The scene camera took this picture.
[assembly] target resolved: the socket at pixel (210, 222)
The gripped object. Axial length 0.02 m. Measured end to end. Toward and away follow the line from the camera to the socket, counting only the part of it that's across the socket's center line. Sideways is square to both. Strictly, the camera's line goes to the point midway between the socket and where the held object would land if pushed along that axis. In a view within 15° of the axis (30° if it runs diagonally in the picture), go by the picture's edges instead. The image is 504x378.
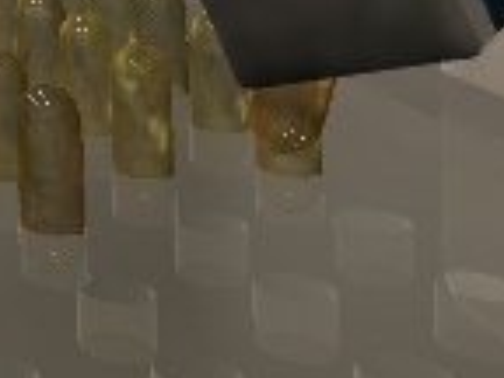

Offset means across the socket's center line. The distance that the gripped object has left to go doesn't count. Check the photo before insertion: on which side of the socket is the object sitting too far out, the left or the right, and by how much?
The right, 5.9 mm
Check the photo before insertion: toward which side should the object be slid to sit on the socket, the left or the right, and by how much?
The left, 5.9 mm
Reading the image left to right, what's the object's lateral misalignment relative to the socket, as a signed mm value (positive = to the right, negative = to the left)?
+5.9 mm
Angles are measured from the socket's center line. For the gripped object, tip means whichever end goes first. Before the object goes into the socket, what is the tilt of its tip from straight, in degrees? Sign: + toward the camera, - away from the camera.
-6°
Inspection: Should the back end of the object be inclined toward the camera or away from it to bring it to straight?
The back end should be inclined 6° away from the camera.
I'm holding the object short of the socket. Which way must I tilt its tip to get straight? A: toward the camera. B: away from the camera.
A
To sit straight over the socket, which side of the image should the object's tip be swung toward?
Right
